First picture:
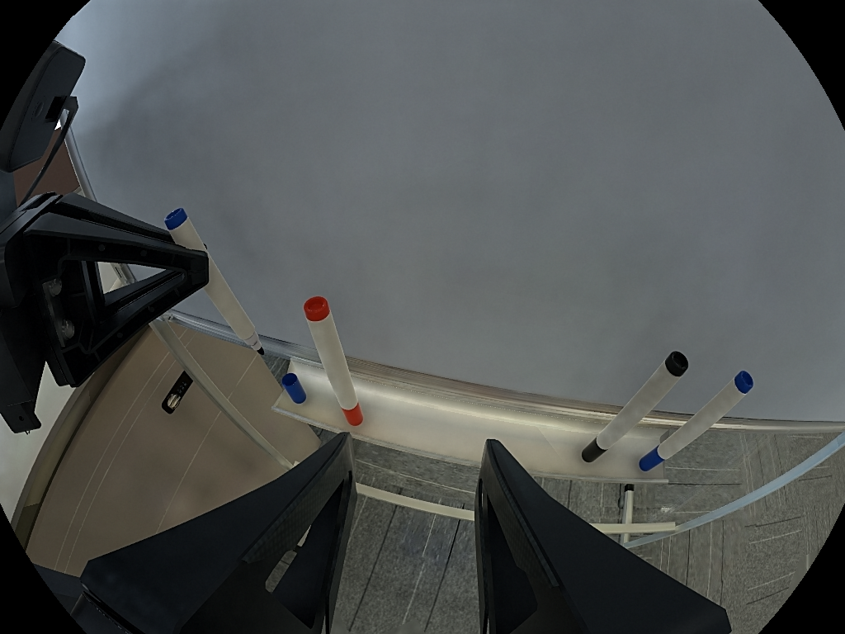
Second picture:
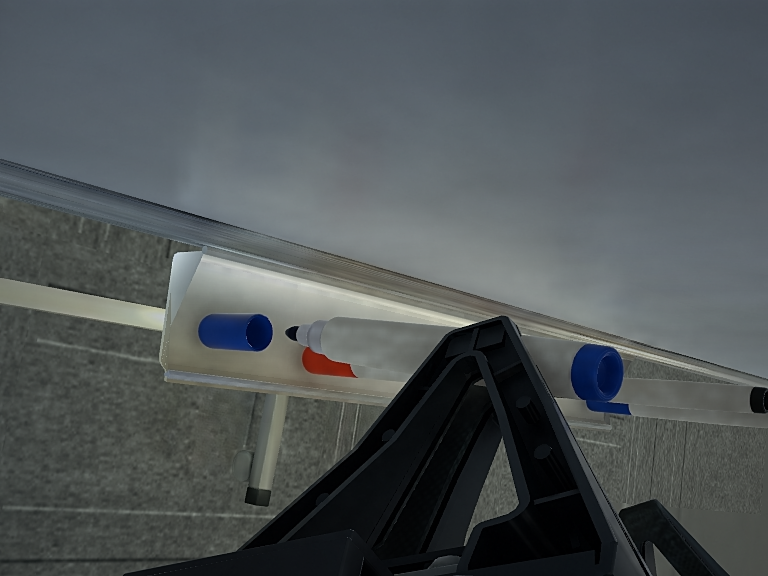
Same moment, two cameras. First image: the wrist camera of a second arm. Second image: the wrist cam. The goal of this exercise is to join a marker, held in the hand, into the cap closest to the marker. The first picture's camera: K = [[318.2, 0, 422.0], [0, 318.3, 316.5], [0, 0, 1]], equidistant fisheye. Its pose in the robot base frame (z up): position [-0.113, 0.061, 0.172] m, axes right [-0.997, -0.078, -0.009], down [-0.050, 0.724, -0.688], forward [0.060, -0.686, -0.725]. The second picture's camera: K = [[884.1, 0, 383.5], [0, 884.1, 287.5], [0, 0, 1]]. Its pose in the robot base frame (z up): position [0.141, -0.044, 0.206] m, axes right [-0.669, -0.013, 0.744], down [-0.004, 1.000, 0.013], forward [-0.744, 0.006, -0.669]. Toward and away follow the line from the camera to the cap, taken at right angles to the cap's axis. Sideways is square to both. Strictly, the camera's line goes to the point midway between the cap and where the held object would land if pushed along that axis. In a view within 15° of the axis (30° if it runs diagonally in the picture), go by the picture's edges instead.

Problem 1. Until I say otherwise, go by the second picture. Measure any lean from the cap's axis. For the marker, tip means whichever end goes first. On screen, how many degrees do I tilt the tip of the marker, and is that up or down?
2°, down
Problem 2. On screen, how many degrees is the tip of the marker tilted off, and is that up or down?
2°, up
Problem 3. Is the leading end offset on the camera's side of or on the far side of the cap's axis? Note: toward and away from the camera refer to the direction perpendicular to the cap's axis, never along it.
camera's side
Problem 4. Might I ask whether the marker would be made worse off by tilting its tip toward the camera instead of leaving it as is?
No
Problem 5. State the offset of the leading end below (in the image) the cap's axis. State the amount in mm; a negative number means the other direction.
-0.6
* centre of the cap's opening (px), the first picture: (289, 379)
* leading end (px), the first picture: (263, 354)
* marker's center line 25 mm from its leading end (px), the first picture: (242, 326)
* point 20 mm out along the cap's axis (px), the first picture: (278, 360)
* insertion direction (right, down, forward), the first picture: [0.01, 0.69, 0.73]
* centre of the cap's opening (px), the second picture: (259, 332)
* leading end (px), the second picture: (287, 332)
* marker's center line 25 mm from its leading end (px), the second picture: (350, 340)
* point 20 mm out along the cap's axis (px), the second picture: (307, 336)
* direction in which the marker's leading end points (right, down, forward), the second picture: [-0.68, -0.04, 0.74]
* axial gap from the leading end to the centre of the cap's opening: 22.7 mm
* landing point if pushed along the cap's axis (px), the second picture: (231, 328)
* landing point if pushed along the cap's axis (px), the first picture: (276, 376)
